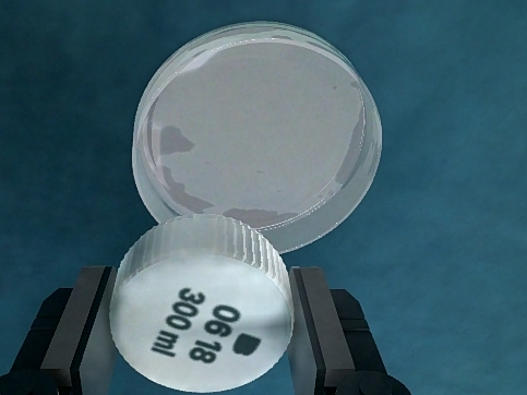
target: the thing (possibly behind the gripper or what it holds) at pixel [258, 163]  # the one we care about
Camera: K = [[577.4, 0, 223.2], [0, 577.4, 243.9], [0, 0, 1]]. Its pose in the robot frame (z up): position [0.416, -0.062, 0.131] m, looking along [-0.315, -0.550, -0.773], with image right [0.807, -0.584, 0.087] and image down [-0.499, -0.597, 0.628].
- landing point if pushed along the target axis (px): (199, 240)

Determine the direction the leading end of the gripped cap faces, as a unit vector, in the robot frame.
[-0.01, -0.14, -0.99]

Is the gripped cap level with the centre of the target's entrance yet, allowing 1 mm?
no
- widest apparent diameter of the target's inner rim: 245 px
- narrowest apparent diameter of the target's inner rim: 209 px
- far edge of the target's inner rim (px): (268, 254)

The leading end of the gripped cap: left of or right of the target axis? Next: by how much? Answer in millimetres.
17.7 mm left
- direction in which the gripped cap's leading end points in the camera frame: [-0.01, -0.54, 0.84]
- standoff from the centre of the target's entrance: 16.4 mm

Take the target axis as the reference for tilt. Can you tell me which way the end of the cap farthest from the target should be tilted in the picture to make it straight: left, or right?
Right

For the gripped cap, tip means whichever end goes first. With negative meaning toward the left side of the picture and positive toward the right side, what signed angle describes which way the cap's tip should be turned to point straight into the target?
-3.3°
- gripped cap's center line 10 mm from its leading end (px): (202, 309)

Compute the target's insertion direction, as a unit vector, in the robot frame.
[0.00, 0.00, -1.00]
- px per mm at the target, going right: 4.2

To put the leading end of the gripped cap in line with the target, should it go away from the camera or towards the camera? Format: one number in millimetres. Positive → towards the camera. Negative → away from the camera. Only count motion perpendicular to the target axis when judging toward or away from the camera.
20.7

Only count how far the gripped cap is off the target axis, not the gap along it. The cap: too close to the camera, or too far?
Too far
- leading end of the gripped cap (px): (203, 283)

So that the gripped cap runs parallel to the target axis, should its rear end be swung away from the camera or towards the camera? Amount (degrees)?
7.1 degrees away

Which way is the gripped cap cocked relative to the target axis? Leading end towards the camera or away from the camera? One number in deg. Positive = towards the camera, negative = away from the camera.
-7.1

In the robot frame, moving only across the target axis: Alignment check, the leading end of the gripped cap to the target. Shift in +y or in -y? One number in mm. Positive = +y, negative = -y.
10.0
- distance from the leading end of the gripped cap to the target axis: 27.2 mm
